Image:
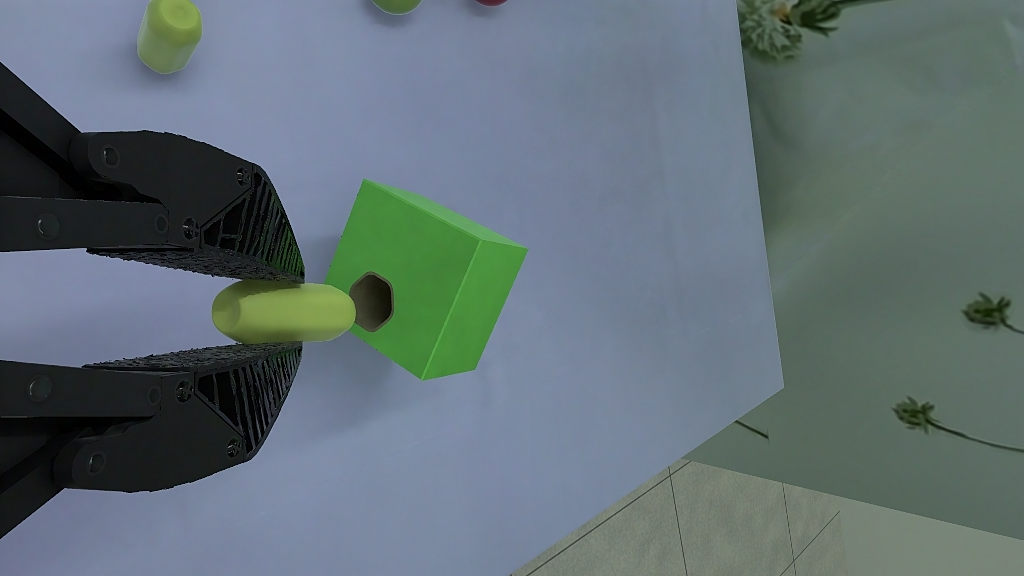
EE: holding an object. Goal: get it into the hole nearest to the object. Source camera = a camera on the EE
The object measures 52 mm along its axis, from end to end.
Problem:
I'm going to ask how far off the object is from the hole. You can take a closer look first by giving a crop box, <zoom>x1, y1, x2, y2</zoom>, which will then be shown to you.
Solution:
<zoom>170, 150, 470, 450</zoom>
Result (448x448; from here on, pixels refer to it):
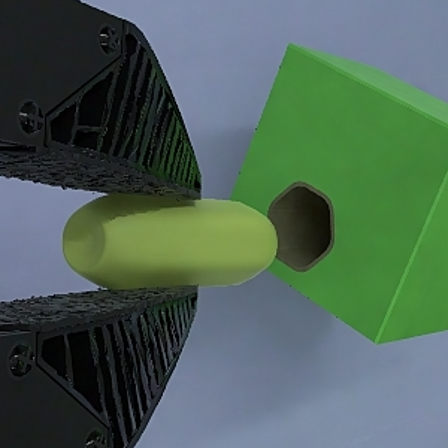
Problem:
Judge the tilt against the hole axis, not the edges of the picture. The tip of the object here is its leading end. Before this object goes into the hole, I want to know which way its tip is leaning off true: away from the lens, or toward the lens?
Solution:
Away from the lens
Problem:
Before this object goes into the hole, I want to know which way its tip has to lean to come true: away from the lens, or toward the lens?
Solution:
Toward the lens
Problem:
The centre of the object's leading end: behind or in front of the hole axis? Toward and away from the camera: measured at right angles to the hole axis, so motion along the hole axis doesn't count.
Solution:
In front
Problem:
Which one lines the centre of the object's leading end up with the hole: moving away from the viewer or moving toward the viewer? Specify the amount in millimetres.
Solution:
Away, 7.3 mm
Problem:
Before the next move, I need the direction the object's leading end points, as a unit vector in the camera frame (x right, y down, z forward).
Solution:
[0.40, 0.05, 0.92]
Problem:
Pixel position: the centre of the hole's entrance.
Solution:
(300,226)
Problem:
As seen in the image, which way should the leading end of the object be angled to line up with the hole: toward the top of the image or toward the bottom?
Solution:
top
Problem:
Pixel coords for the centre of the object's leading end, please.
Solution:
(257,243)
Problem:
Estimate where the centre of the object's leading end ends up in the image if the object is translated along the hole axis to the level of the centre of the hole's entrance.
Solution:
(320,242)
